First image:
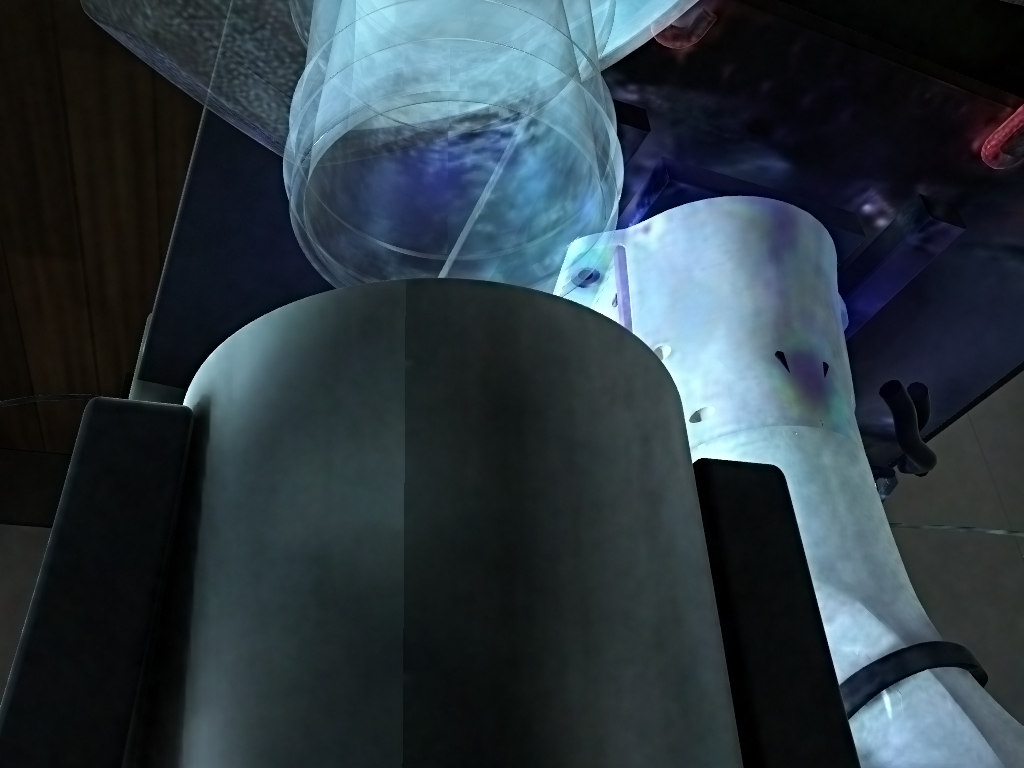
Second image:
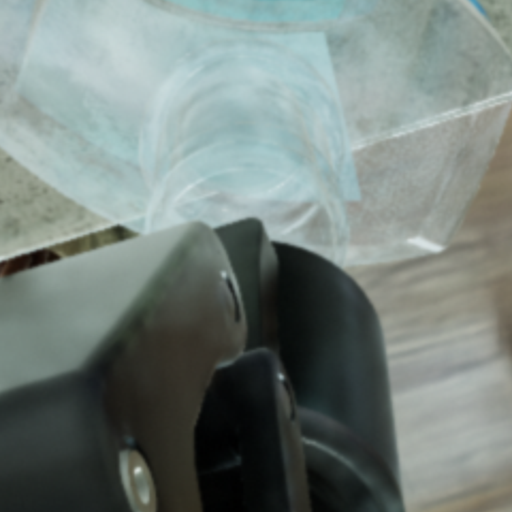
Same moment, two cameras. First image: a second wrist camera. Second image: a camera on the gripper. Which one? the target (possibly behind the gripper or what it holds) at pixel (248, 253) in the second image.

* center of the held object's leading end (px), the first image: (437, 441)
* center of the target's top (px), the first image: (455, 224)
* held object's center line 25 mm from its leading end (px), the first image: (440, 724)
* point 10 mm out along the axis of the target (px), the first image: (455, 294)
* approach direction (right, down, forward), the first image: [-0.04, -0.79, 0.61]
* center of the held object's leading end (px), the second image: (251, 357)
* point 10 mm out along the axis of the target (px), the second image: (249, 283)
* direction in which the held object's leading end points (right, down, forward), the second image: [0.02, -0.50, 0.87]
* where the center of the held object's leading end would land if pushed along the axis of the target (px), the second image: (246, 263)
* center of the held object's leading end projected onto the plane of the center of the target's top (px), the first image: (439, 215)
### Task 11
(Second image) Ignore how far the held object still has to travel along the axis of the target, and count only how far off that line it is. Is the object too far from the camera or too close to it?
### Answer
Too far from the camera, by 2 mm.
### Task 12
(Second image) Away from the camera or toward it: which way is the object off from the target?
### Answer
away
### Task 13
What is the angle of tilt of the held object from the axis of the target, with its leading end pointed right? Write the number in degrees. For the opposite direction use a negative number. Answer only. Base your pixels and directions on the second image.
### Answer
1.2
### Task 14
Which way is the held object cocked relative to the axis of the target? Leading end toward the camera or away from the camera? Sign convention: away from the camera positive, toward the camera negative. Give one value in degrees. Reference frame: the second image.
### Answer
0.4
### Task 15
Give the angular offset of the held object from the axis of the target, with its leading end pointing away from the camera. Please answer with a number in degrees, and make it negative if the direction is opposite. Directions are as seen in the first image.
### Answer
0.9
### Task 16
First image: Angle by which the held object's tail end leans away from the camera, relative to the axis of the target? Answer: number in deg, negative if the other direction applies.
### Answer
-0.9
